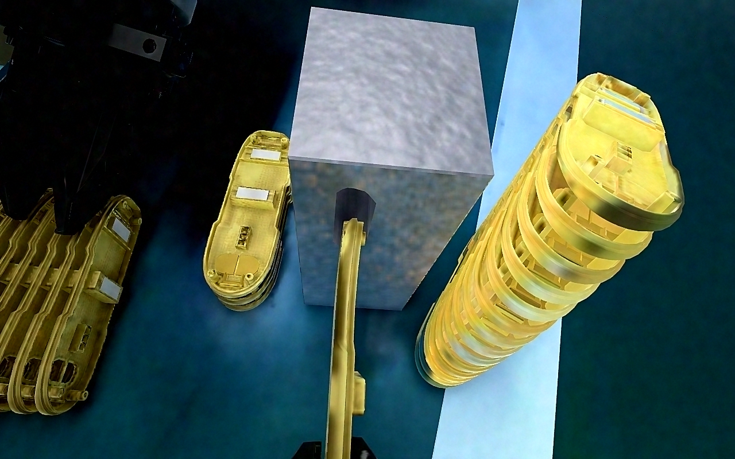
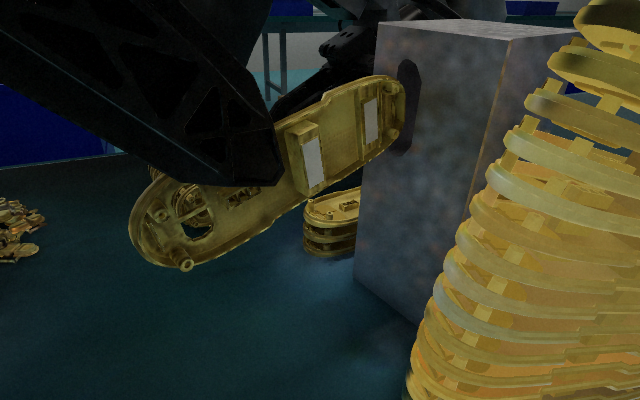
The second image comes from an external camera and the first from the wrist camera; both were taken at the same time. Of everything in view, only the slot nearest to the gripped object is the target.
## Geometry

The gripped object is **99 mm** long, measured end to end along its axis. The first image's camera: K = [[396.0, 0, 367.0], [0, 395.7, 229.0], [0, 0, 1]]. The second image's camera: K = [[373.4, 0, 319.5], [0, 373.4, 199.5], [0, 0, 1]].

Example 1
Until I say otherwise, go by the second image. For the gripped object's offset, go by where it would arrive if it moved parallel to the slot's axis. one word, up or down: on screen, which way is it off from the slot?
up
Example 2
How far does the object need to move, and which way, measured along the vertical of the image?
2.9 mm toward the bottom
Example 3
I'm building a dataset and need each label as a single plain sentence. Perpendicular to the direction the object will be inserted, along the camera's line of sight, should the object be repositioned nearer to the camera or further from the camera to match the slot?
It should be repositioned further from the camera.
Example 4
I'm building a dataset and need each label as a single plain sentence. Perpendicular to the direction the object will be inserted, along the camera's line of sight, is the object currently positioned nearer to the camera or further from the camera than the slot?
It is positioned nearer to the camera.
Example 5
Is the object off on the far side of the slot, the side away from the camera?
No
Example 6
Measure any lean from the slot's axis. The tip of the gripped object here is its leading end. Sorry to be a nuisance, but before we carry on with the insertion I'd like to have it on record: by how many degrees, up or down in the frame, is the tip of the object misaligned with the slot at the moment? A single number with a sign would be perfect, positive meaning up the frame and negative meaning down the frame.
+11°
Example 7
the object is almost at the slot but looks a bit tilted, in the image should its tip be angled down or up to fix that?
its tip should be angled down.
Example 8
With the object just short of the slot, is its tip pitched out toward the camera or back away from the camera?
Out toward the camera
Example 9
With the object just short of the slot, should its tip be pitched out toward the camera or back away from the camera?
Back away from the camera
